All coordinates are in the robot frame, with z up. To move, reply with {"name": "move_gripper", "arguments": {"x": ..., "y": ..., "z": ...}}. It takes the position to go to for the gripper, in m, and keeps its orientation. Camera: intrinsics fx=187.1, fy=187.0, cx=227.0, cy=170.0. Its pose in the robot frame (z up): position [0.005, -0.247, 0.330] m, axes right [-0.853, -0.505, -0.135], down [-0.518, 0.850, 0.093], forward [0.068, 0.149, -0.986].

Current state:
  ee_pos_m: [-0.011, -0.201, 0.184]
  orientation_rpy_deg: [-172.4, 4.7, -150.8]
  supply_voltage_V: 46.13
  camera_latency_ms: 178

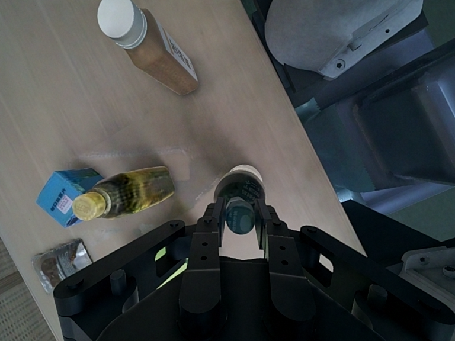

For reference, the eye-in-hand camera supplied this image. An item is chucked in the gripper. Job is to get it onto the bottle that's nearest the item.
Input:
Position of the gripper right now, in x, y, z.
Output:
[-0.011, -0.201, 0.184]
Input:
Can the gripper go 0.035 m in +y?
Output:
{"name": "move_gripper", "arguments": {"x": -0.011, "y": -0.166, "z": 0.184}}
